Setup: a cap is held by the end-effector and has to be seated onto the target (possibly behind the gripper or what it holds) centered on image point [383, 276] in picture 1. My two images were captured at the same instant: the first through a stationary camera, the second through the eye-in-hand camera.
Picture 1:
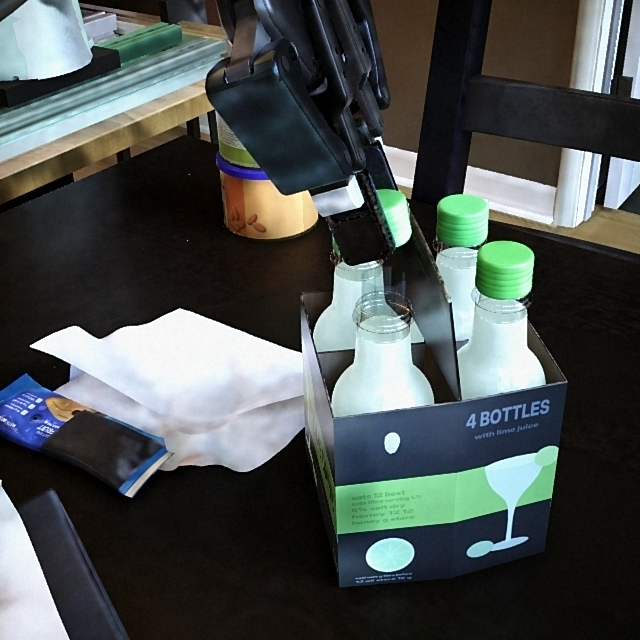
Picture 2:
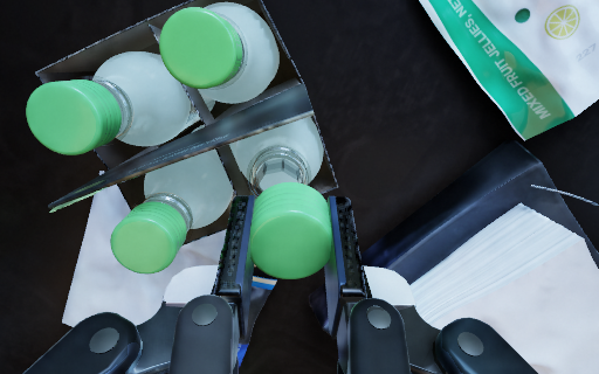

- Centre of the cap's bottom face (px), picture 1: [381, 239]
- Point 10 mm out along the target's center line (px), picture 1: [383, 256]
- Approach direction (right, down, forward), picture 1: [0.03, 0.85, 0.53]
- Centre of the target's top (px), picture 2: [278, 193]
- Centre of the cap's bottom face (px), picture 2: [290, 214]
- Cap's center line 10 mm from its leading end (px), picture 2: [290, 232]
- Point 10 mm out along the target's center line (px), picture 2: [277, 202]
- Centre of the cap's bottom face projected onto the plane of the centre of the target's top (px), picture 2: [289, 193]
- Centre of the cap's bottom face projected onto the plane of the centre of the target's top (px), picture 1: [381, 281]

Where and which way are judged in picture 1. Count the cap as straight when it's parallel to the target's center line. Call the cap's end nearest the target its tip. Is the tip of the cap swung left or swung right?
It's swung right.

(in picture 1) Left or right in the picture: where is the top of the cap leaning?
Left

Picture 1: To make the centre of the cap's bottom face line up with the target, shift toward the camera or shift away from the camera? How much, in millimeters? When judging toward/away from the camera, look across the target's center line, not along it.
4 mm away

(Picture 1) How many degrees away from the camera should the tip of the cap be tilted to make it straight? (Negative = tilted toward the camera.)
2.5°

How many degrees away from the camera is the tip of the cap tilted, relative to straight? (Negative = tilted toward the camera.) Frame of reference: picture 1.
-2.5°
